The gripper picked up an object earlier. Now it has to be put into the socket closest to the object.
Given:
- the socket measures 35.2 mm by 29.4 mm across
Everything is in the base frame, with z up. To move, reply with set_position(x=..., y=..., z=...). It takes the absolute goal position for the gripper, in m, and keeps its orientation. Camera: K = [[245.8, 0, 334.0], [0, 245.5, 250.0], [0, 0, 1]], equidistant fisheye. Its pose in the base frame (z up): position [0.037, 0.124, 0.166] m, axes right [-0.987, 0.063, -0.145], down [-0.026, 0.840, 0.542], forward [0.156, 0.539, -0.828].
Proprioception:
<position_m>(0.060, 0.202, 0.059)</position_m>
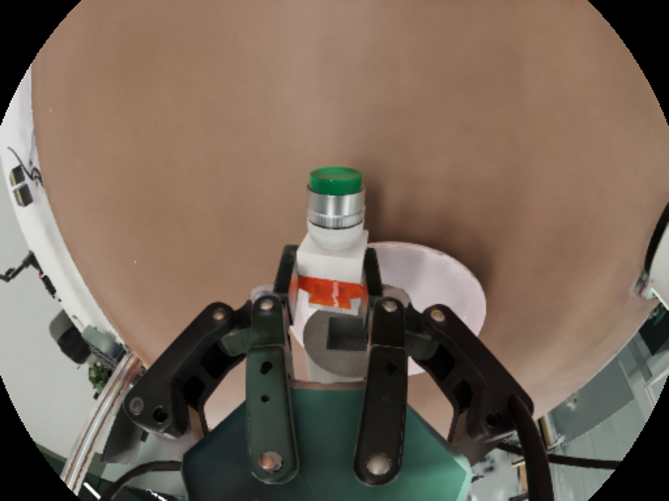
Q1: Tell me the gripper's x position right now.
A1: 0.060

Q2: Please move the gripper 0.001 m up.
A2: set_position(x=0.060, y=0.202, z=0.060)
